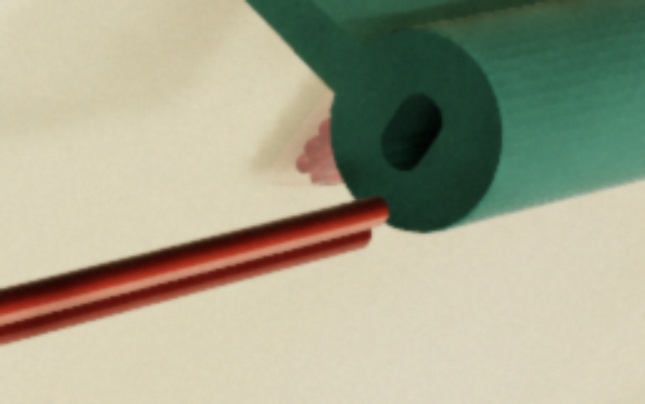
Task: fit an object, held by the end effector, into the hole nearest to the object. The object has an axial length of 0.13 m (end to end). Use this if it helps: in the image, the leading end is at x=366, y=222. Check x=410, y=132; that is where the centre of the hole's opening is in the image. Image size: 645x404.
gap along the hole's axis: 10.3 mm
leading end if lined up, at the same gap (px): x=329, y=150
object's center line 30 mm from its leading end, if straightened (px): x=104, y=286
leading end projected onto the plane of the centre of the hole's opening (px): x=447, y=202
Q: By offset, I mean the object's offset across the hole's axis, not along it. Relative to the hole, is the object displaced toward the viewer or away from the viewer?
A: Toward the viewer
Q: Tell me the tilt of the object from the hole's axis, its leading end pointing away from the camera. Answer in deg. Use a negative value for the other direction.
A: 4
